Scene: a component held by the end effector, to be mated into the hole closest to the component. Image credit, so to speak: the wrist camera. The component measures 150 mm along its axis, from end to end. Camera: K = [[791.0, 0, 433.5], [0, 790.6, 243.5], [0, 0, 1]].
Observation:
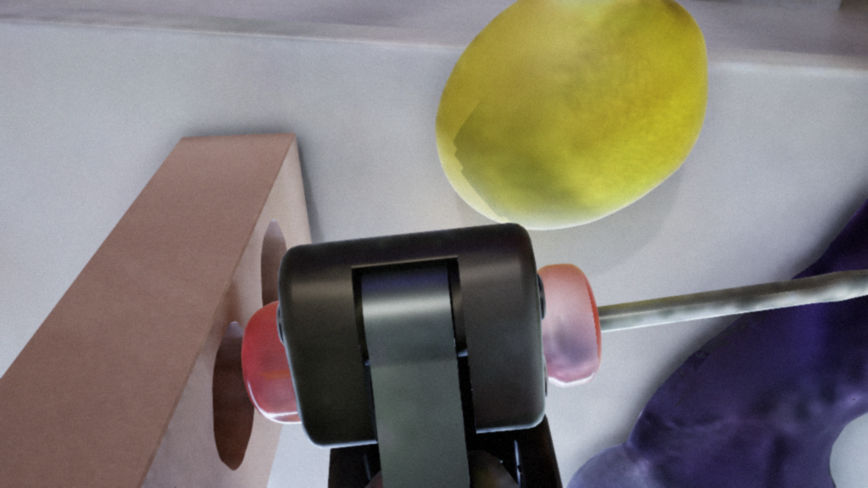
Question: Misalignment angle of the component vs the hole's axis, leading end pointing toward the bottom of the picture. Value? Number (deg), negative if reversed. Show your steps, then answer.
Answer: Leading end at (248, 366)
50 mm back along its center line: (458, 338)
If it were straight, that would be at (460, 360)
The difference has a component of 22.5 px toward the top of the picture
At about 4.31 px/mm, that's 22.5 / 4.31 = 5.2 mm
Its tail end leans asin(5.2 / 50) = 6° that way, so its leading end points toward the bottom of the picture
So: +6

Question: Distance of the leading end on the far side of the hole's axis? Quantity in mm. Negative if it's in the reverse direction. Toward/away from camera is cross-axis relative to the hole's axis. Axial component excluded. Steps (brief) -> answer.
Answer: Leading end at (248, 366), hole at (235, 395)
Gap along the axis ≈ 2.6 mm
Pushed straight in, it lands at (237, 366)
Its miss has a component of 1.5 px to the far side
Scale that way ≈ 1.24 px/mm
Offset = 1.5 / 1.24 = 1.2 mm
So: +1.2

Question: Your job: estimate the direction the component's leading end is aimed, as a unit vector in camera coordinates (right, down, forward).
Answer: [-0.99, 0.14, 0.03]

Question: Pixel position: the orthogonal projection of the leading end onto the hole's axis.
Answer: (246, 394)

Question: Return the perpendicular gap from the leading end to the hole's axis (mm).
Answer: 6.6 mm
